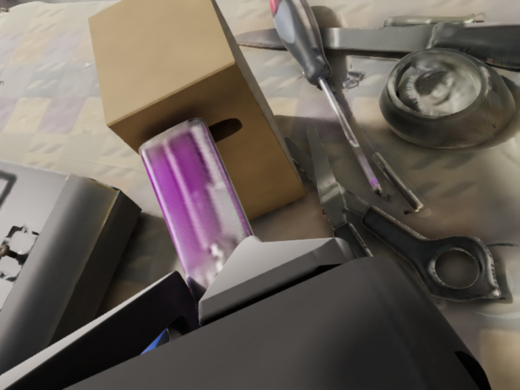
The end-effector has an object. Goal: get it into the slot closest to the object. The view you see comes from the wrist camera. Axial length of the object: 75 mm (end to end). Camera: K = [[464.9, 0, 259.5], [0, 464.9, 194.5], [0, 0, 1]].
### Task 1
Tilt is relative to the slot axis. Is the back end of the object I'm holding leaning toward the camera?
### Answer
No.
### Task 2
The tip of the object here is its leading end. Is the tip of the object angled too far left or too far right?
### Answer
Too far left
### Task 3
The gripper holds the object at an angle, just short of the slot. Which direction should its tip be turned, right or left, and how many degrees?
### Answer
Right, 4.8 degrees
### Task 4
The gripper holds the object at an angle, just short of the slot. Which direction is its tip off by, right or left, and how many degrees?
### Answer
Left, 4.8 degrees
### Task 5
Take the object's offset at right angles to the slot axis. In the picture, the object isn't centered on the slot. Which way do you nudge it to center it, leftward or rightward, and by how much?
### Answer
Rightward, 11.5 mm
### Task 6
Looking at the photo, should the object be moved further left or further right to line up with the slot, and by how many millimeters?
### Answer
Further right, 11.5 mm
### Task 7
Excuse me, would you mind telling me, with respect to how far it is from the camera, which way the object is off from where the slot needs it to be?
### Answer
Too near the camera
